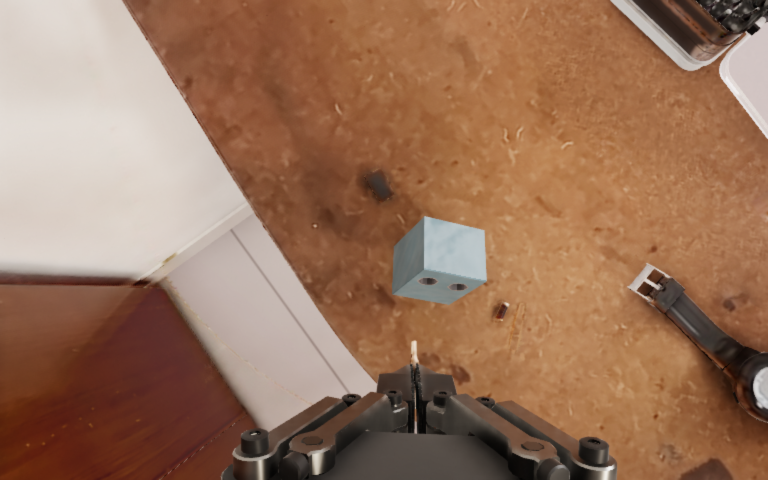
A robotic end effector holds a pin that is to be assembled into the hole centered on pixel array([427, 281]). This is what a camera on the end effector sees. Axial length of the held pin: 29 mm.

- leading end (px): (414,341)
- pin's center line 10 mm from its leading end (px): (414,363)
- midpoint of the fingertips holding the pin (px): (413,368)
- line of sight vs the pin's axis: 76°
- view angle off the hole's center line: 68°
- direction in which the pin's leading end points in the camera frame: [0.03, -0.91, 0.42]
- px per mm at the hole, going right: 2.1

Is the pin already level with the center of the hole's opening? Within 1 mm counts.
no
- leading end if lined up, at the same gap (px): (427,343)
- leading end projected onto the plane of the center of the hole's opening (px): (415,279)

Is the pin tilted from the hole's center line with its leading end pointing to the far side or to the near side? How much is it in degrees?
near side, 2°

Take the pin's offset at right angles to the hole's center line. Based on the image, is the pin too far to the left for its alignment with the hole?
Yes

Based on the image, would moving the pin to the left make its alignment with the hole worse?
Yes

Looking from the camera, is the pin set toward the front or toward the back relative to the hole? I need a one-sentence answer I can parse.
It is set toward the front.

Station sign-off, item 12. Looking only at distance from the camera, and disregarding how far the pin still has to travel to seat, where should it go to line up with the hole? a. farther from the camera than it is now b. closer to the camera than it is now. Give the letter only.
a
